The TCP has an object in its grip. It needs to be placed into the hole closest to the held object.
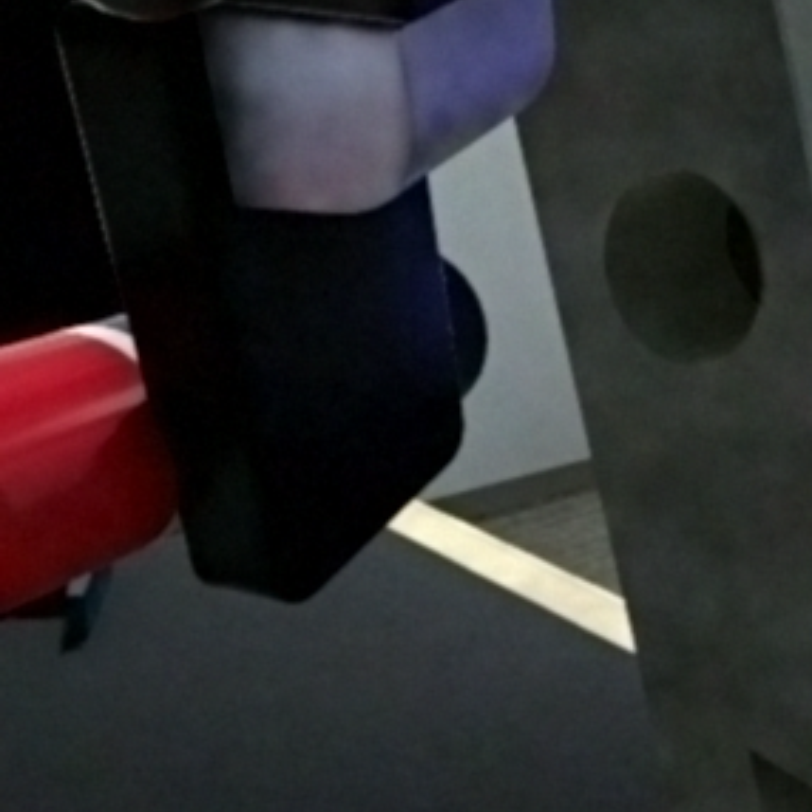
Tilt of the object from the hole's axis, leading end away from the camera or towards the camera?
away

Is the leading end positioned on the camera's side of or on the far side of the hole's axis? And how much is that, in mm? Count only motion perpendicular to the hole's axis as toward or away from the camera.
far side, 6 mm

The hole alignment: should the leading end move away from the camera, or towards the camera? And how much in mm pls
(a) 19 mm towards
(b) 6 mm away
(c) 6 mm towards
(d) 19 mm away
c
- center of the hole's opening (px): (680, 268)
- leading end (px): (415, 327)
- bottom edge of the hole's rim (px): (706, 364)
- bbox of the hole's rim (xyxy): [604, 168, 761, 366]
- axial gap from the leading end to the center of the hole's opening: 26 mm
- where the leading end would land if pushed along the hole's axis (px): (627, 274)
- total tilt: 14°
